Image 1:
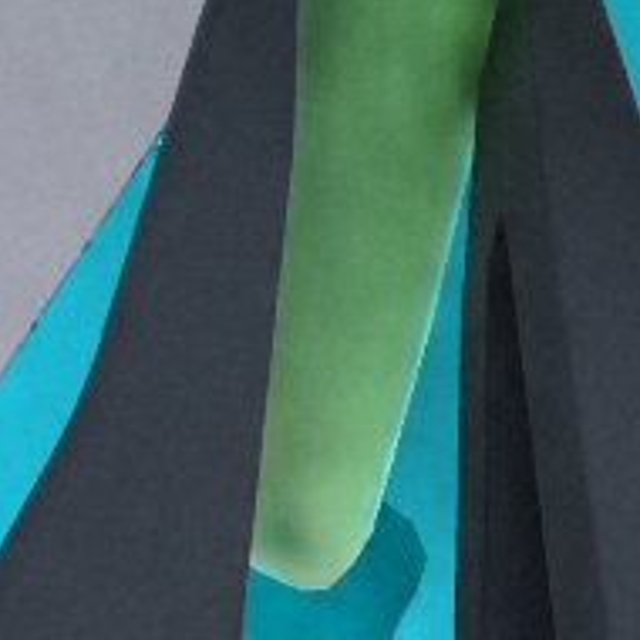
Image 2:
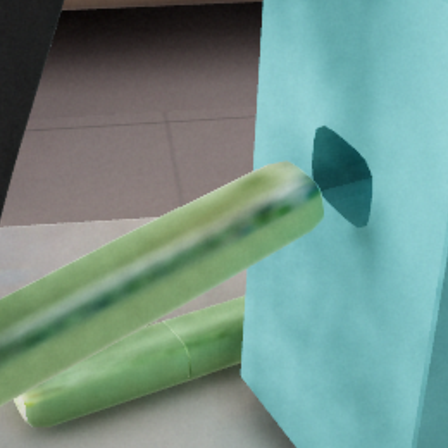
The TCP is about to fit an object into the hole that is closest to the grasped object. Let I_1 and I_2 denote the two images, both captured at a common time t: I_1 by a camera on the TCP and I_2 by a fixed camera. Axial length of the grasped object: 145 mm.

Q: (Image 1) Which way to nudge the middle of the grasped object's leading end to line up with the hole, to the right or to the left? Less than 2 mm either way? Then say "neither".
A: neither

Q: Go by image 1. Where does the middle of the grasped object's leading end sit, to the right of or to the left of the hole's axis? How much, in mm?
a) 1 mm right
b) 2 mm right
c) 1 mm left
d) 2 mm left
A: d

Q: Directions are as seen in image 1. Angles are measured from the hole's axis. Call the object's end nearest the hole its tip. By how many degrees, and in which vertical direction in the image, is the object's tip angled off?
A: 13° down

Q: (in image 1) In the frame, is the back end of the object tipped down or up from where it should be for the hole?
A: up

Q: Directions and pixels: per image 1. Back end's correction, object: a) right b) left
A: b
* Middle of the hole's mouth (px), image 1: [299, 556]
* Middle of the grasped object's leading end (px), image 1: [279, 530]
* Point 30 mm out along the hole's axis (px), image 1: [295, 451]
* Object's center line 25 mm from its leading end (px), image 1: [309, 361]
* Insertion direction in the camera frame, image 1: [0.00, 0.48, 0.88]
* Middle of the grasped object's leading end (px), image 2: [308, 187]
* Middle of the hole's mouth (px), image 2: [341, 176]
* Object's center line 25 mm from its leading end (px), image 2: [182, 254]
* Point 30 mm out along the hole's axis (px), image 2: [187, 216]
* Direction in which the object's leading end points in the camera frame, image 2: [0.83, -0.42, 0.37]
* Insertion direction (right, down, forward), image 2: [0.85, -0.20, 0.49]
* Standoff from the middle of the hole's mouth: 8 mm
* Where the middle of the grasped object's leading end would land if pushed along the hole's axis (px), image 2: [345, 177]
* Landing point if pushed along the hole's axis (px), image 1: [281, 554]

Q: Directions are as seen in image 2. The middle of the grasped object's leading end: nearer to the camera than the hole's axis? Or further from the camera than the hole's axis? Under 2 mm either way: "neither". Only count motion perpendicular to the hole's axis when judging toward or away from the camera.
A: neither

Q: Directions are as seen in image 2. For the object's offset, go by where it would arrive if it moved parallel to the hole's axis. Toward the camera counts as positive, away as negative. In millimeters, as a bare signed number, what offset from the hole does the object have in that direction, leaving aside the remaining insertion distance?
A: 1
